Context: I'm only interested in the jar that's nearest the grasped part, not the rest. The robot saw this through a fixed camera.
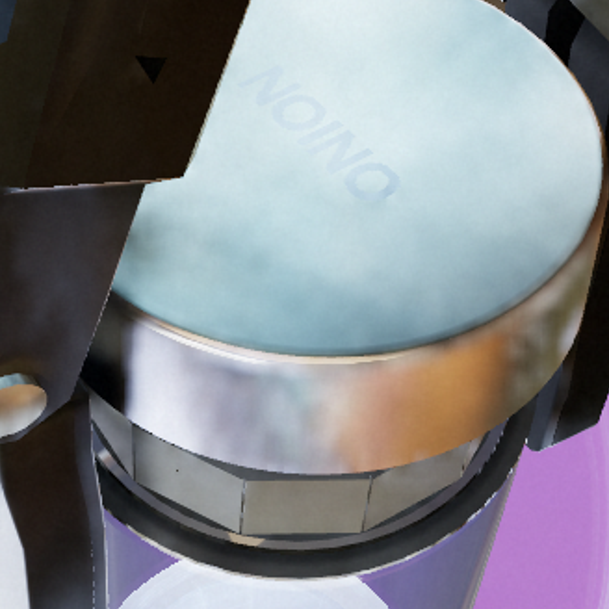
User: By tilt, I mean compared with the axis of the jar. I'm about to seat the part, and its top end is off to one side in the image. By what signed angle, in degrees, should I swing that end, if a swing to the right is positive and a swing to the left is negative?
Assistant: 2°
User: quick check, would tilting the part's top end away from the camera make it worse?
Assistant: yes
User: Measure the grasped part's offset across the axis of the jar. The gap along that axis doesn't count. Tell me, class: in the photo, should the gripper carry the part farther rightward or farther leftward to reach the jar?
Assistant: It should carry it farther leftward.
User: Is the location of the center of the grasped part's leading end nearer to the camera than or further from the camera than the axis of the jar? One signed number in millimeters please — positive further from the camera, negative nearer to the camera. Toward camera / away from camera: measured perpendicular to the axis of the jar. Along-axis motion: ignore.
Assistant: -1
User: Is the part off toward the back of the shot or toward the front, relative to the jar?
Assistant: Toward the front
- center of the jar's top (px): (300, 285)
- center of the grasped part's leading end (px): (314, 253)
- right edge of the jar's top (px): (525, 310)
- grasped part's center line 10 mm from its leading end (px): (319, 162)
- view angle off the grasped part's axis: 43°
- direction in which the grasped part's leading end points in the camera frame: [-0.09, 0.66, 0.74]
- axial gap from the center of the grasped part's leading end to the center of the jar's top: 7 mm
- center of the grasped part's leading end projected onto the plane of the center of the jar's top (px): (308, 299)
